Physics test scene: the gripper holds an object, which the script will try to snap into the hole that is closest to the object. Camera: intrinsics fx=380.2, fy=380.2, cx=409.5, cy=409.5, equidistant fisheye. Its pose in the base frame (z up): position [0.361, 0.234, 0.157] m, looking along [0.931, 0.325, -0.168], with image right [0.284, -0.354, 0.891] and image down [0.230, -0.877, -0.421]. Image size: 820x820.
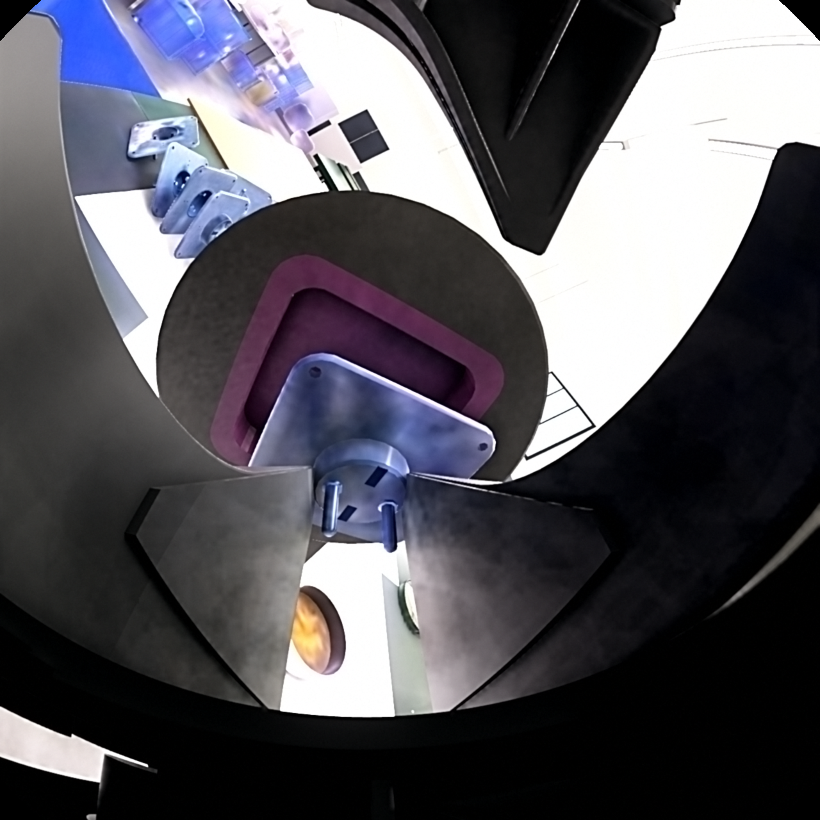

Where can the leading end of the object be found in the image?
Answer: [361, 467]
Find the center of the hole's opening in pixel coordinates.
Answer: [347, 412]
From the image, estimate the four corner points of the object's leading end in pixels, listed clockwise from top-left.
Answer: [306, 340], [504, 434], [397, 543], [237, 492]
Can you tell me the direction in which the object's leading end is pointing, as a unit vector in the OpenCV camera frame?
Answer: [-0.08, -0.60, 0.79]
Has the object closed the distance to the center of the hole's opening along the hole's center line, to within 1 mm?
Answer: No
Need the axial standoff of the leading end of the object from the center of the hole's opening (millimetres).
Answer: 16.6
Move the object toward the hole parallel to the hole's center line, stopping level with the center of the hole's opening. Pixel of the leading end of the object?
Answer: [361, 437]
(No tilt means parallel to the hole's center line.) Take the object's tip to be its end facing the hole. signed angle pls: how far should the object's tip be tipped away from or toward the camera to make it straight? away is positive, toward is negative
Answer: +5°
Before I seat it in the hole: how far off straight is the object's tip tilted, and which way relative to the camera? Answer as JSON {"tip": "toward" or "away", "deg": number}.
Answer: {"tip": "toward", "deg": 5}
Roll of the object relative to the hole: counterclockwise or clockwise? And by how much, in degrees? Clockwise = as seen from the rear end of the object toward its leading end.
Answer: 0°
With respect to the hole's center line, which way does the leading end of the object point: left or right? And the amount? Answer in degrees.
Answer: 1° left
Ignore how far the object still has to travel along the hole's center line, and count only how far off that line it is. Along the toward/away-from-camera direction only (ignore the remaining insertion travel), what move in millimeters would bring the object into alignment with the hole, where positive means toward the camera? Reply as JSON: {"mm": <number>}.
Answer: {"mm": 9.6}
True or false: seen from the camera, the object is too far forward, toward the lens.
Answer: False
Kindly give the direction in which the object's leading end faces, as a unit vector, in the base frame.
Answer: [0.58, 0.82, 0.05]
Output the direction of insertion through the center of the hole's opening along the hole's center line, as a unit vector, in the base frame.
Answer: [0.64, 0.76, 0.00]
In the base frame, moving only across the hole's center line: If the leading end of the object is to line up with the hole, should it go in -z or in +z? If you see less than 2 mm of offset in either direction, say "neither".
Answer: neither
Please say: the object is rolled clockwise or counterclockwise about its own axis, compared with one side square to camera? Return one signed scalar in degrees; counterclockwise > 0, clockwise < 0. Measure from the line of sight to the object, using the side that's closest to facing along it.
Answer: -26
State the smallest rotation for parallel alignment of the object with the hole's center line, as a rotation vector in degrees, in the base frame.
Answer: [-2, 2, -5]
